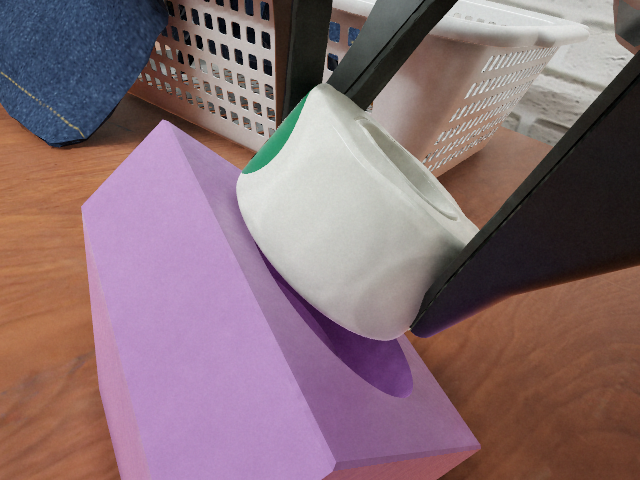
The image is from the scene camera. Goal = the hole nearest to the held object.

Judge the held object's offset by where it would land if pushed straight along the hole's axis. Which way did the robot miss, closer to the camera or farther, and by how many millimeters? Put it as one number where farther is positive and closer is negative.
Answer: +3.5 mm

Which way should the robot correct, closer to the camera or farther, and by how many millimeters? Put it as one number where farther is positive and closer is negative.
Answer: -3.5 mm

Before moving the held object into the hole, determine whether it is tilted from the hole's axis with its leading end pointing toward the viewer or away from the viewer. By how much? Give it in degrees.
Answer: 9.1 degrees away

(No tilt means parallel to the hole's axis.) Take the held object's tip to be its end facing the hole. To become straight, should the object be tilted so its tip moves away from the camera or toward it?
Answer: It should be tilted so its tip moves toward the camera.

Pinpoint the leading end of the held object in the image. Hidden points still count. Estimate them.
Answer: (324, 249)

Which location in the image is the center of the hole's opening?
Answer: (334, 294)

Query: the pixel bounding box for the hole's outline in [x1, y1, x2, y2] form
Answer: [249, 206, 412, 397]

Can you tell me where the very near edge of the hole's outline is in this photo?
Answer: (308, 326)

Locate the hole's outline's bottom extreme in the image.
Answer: (413, 385)

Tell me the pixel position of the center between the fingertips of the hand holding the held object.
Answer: (363, 222)

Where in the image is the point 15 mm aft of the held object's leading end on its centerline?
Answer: (367, 207)

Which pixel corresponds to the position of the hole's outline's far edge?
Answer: (351, 275)

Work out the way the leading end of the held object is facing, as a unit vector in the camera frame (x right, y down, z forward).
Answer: [-0.66, 0.66, 0.36]

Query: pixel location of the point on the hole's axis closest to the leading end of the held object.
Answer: (348, 282)

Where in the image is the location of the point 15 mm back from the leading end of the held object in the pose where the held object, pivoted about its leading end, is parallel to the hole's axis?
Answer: (371, 208)

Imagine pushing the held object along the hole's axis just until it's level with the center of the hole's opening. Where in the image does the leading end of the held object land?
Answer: (311, 261)
